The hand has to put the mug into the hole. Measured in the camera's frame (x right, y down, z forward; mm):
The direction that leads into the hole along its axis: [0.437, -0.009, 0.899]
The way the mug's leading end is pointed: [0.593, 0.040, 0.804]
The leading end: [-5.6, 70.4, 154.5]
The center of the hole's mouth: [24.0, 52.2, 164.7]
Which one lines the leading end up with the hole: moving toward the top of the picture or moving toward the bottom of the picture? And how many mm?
Up, 18 mm
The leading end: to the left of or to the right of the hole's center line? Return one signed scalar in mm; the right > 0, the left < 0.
-22
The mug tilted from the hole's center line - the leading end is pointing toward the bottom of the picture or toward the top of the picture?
Down
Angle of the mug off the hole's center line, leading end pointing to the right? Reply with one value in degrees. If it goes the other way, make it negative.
10
